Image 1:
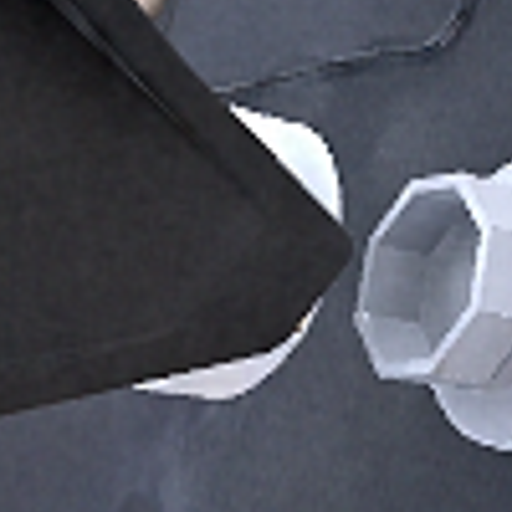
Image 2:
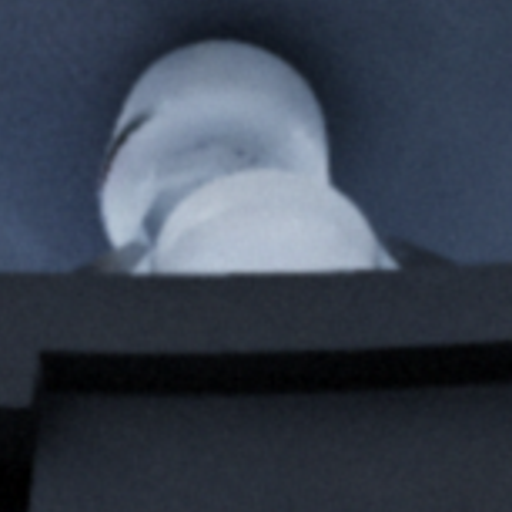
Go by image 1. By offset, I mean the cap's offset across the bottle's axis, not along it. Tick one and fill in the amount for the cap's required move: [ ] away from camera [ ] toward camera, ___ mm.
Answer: Toward camera, 8 mm

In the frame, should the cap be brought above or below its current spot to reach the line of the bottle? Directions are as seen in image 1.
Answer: Above
